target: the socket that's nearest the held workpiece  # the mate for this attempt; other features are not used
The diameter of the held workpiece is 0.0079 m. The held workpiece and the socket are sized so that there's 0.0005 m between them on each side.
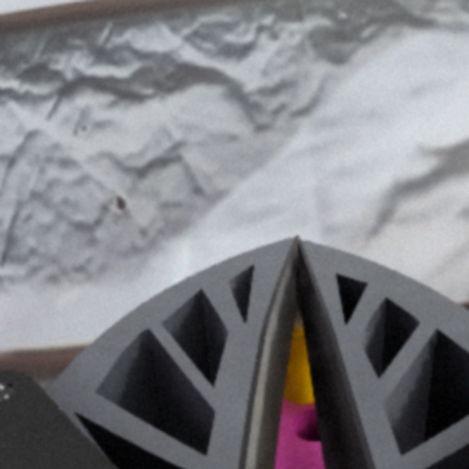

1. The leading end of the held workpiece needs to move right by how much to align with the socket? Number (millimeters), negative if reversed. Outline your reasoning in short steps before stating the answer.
Leading end at (302, 392), socket at (315, 424)
Gap along the axis ≈ 0.8 mm
Pushed straight in, it lands at (302, 395)
Its miss has a component of 11.6 px left
Scale that way ≈ 5.41 px/mm
Offset = 11.6 / 5.41 = 2.1 mm
So: 2.1
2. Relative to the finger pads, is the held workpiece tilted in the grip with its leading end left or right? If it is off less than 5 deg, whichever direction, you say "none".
none
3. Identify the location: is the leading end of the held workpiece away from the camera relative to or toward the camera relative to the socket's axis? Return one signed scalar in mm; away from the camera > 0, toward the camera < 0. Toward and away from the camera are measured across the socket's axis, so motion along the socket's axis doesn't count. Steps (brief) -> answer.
Leading end at (302, 392), socket at (315, 424)
Gap along the axis ≈ 0.8 mm
Pushed straight in, it lands at (302, 395)
Its miss has a component of 30.3 px away from the camera
Scale that way ≈ 3.43 px/mm
Offset = 30.3 / 3.43 = 8.8 mm
So: 8.8
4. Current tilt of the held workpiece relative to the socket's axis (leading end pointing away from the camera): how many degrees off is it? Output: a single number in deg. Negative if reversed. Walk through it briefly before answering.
If it were straight, the held workpiece would be seen about 51° from end-on
It's seen about 51° from end-on
Its back end leans 51 - 51 = 0°
So: 0
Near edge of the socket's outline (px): (316, 441)
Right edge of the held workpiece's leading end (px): (323, 391)
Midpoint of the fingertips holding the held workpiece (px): (297, 294)
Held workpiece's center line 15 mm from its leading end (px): (298, 328)
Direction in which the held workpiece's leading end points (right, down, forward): [0.04, 0.96, 0.29]
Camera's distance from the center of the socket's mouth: 12.8 cm
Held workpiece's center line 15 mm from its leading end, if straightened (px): (299, 328)
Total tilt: 1 deg
